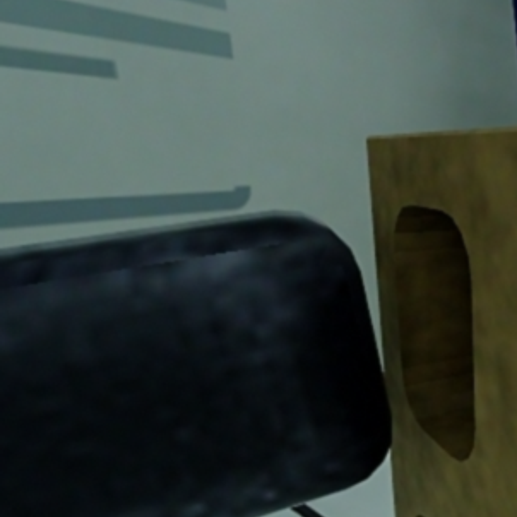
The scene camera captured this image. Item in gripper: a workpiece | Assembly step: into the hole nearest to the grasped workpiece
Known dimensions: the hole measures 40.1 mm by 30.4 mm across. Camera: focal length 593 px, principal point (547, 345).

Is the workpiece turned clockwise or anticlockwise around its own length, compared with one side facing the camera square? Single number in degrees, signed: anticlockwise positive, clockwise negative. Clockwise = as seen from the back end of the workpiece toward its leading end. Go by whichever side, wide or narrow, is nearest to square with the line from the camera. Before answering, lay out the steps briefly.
Across its leading end, its midline runs from (347, 233) to (390, 425)
Square to the camera, that would run from (344, 234) to (395, 432)
So it's rolled about 17° clockwise
=> -17
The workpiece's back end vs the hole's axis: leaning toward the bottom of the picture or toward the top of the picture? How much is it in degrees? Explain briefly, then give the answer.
Leading end at (370, 334)
30 mm back along its center line: (142, 386)
If it were straight, that would be at (131, 370)
The difference has a component of 17.7 px toward the bottom of the picture
At about 7.79 px/mm, that's 17.7 / 7.79 = 2.3 mm
Its back end leans asin(2.3 / 30) = 4° that way, so its leading end points toward the top of the picture
=> down, 4°
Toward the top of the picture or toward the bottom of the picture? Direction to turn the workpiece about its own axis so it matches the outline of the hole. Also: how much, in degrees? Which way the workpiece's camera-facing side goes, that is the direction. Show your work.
Across its leading end, its midline runs from (347, 233) to (390, 425)
Matched to the hole, that would run from (348, 233) to (390, 424)
So it's rolled about 1° toward the top of the picture
=> down, 1°
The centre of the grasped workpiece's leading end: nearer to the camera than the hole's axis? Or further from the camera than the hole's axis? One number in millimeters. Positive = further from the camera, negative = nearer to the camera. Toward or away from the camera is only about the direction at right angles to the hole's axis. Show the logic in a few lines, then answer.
Leading end at (370, 334), hole at (431, 332)
Gap along the axis ≈ 10.5 mm
Pushed straight in, it lands at (434, 325)
Its miss has a component of 5.0 px nearer to the camera
Scale that way ≈ 2.32 px/mm
Offset = 5.0 / 2.32 = 2.2 mm
=> -2.2
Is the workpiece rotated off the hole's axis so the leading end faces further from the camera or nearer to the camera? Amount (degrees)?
nearer, 10°
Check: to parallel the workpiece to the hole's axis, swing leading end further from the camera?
yes
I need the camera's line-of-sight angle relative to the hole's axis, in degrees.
68°
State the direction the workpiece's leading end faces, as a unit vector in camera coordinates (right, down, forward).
[0.90, -0.24, 0.37]
